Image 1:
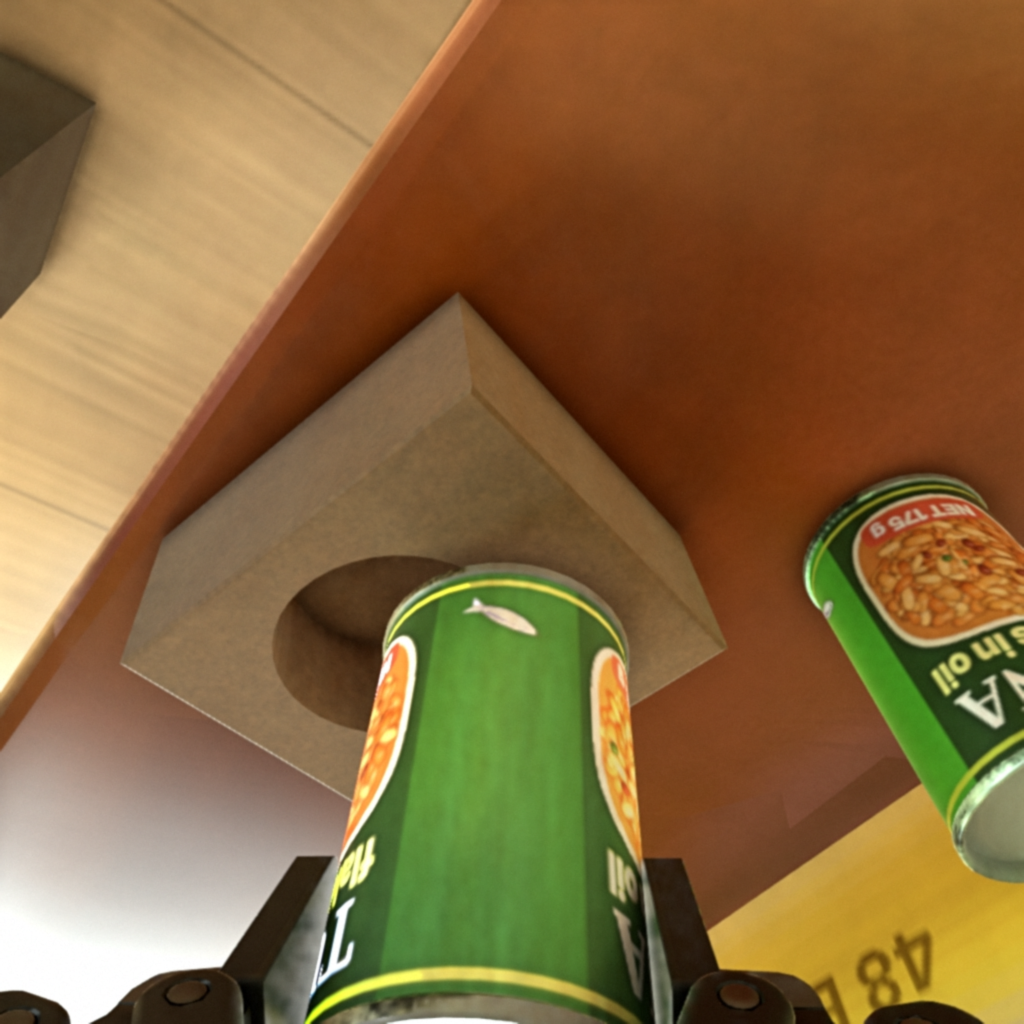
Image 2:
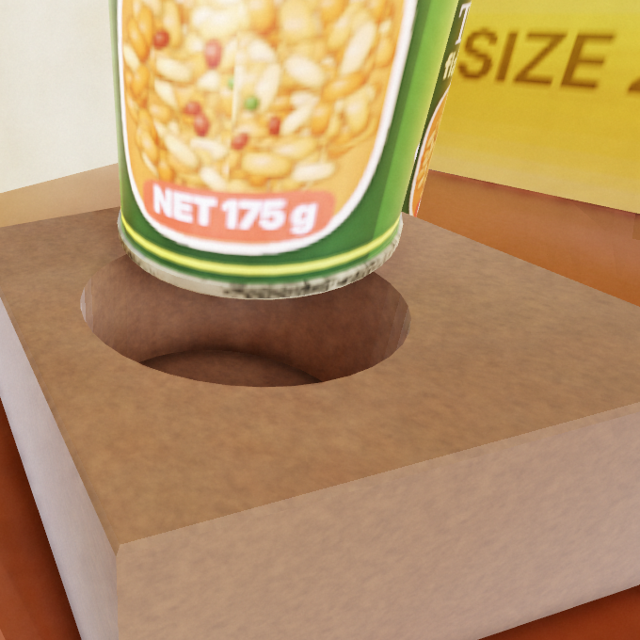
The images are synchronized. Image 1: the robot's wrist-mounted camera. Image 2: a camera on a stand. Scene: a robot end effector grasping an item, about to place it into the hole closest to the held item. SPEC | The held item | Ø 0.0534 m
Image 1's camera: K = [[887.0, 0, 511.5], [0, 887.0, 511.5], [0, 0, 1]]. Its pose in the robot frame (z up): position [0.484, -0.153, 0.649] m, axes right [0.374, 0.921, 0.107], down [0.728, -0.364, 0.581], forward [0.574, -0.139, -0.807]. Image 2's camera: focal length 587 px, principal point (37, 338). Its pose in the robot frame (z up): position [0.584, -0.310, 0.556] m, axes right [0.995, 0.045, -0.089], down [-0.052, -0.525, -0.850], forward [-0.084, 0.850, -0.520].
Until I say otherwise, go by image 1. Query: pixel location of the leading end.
(506, 655)
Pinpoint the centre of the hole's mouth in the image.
(398, 651)
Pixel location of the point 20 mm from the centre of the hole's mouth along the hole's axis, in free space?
(398, 721)
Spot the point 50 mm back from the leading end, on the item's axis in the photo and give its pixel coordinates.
(492, 861)
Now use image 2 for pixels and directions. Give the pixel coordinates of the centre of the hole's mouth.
(233, 295)
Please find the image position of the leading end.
(249, 223)
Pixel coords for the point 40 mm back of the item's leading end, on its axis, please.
(269, 4)
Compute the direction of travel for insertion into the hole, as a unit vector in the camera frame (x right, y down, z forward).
[0.09, 0.85, 0.52]
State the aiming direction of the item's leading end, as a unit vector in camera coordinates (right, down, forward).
[0.15, 0.76, 0.63]
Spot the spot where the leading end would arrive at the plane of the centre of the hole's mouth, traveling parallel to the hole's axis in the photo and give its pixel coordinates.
(247, 244)
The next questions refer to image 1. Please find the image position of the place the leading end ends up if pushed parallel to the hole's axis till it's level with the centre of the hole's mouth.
(503, 640)
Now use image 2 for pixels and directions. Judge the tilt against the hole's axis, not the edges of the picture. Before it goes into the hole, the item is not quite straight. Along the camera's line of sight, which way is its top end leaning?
Toward the camera
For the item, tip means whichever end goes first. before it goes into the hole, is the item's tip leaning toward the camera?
no
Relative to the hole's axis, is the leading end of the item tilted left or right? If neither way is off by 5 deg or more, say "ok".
ok
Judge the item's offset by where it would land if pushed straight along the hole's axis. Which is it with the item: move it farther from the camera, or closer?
Move it closer to the camera, 24 mm.
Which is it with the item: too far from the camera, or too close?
Too far from the camera, 24 mm.
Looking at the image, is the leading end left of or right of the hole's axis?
Right
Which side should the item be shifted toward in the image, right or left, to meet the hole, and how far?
Left, 2 mm
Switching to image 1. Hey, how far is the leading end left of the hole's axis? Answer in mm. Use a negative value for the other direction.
-24
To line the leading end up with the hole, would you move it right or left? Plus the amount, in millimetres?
Left, 24 mm
